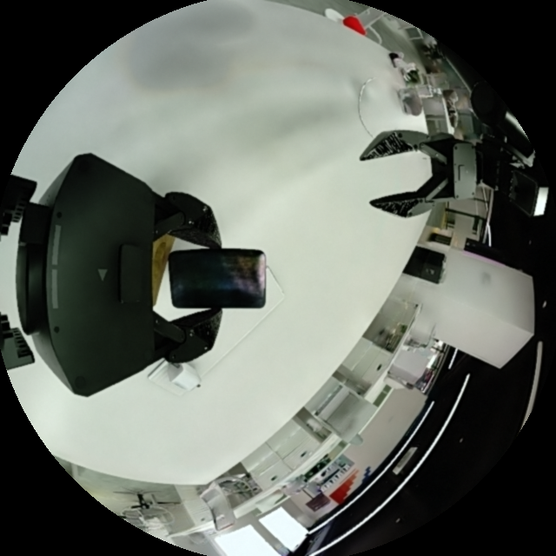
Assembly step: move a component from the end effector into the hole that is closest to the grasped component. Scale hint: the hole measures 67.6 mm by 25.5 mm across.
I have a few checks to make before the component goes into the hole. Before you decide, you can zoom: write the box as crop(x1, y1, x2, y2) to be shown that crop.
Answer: crop(120, 200, 300, 380)
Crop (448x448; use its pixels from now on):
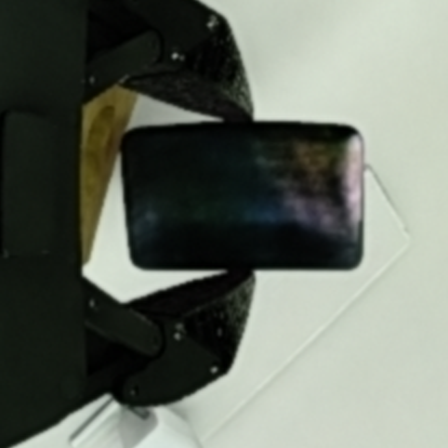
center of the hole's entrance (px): (84, 184)
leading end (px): (125, 197)
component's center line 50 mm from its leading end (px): (234, 196)
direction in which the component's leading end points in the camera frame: [-0.99, 0.00, -0.13]
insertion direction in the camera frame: [-0.90, -0.34, -0.27]
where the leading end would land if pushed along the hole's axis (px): (95, 185)
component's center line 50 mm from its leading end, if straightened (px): (229, 236)

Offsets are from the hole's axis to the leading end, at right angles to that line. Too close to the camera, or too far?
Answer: Too far.

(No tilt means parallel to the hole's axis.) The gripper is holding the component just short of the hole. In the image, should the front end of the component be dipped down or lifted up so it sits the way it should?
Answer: up

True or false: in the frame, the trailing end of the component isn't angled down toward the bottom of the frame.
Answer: True

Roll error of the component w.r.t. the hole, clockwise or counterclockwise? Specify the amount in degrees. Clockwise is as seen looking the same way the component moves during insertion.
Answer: counterclockwise, 2°

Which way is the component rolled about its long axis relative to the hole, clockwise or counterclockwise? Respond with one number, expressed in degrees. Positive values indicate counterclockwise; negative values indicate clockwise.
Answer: 2

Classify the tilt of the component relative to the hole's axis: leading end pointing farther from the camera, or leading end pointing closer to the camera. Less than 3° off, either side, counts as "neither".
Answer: farther
